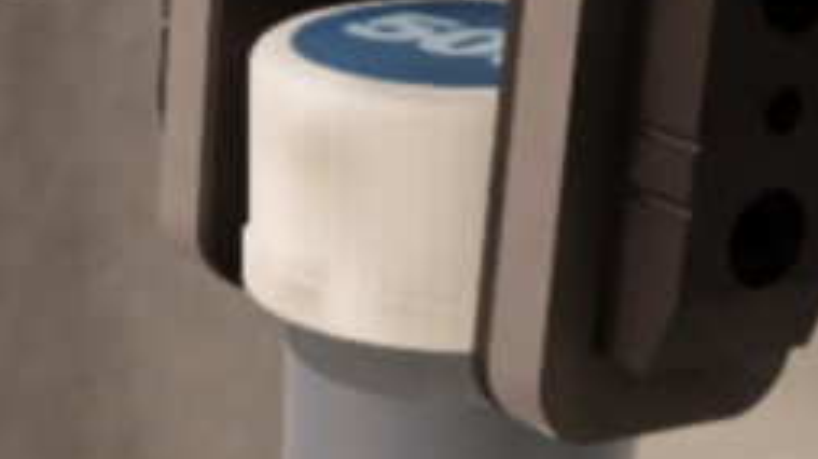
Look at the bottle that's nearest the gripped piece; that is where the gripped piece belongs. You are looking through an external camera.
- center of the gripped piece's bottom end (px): [464, 277]
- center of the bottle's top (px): [460, 327]
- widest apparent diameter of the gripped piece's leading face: 445 px
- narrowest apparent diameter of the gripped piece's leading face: 142 px
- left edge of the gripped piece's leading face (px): [243, 272]
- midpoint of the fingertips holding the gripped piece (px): [460, 241]
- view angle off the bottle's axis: 65.8°
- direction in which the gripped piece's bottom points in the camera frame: [0.00, 0.95, 0.32]
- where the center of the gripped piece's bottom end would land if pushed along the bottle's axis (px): [464, 325]

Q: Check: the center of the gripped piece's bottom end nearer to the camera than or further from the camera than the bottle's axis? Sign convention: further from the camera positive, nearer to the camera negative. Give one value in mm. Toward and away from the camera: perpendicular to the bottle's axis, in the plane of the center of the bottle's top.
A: 0

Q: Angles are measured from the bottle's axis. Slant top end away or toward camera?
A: toward

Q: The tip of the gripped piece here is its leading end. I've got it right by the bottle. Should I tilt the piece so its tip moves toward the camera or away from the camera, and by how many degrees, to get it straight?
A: Tip away from the camera, 4.6°
